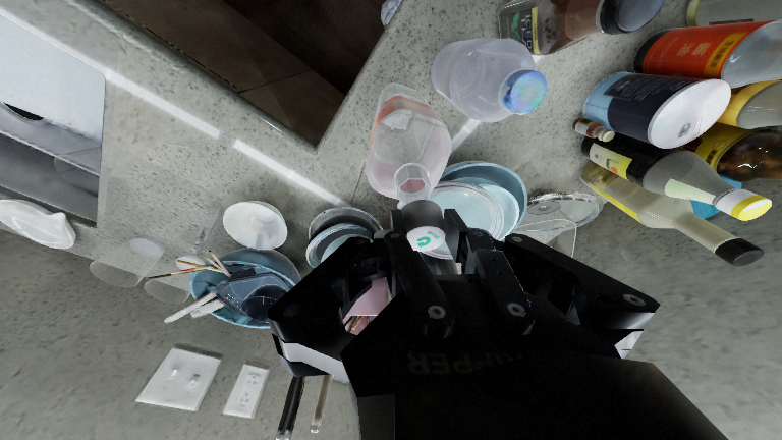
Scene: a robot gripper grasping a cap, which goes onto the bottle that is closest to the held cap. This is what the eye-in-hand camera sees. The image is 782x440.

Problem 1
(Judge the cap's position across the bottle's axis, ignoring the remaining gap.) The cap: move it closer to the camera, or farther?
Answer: Closer
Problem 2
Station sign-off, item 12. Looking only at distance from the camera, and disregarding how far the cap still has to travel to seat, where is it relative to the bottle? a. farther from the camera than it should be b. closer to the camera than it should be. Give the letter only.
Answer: a
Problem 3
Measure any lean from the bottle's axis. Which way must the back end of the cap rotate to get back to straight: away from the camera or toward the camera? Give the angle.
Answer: Toward the camera, 13°
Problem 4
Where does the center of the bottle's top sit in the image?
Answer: [414, 192]
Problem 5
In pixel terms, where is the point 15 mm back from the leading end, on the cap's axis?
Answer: [422, 230]
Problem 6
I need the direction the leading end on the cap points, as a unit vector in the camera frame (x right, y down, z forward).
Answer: [-0.04, -0.75, 0.66]
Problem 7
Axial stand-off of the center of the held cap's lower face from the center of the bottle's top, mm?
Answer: 20.1 mm
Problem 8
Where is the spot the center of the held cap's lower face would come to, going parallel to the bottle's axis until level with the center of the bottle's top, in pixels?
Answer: [416, 201]
